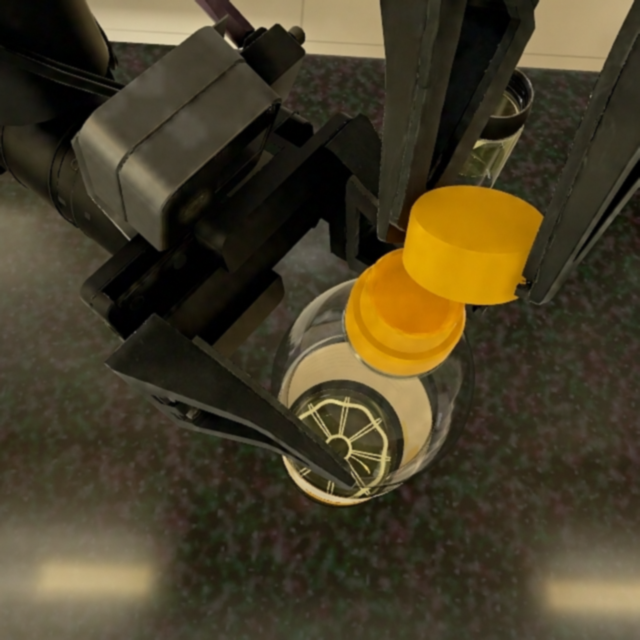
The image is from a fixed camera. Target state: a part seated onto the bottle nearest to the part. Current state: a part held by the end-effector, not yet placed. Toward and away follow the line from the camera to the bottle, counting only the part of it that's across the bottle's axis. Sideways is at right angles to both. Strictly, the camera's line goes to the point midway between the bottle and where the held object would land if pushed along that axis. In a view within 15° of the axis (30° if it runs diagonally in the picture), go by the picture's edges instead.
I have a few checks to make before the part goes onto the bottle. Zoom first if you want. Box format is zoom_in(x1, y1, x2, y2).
zoom_in(310, 120, 600, 410)
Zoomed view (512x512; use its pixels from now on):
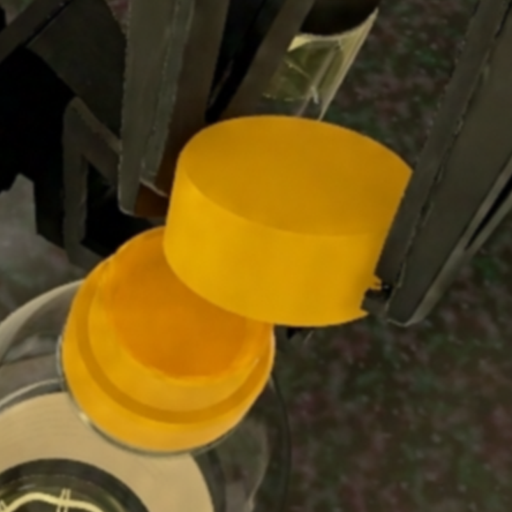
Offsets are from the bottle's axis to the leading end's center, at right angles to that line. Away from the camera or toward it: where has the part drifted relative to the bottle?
Away from it
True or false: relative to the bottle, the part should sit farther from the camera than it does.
False
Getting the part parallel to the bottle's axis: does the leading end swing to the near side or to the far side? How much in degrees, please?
24° to the far side
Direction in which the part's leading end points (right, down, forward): [-0.03, 0.75, 0.66]
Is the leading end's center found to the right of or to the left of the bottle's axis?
Right
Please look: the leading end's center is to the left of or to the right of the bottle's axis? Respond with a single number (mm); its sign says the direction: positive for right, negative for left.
+7.3
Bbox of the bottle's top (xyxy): [99, 222, 275, 385]
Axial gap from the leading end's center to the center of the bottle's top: 12.3 mm
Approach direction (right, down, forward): [-0.03, 0.37, 0.93]
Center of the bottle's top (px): (187, 301)
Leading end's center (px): (276, 255)
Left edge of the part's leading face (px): (169, 224)
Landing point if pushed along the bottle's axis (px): (251, 296)
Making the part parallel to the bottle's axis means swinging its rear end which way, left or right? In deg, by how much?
13° right
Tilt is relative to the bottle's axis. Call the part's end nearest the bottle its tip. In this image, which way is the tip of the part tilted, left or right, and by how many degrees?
Right, 13 degrees
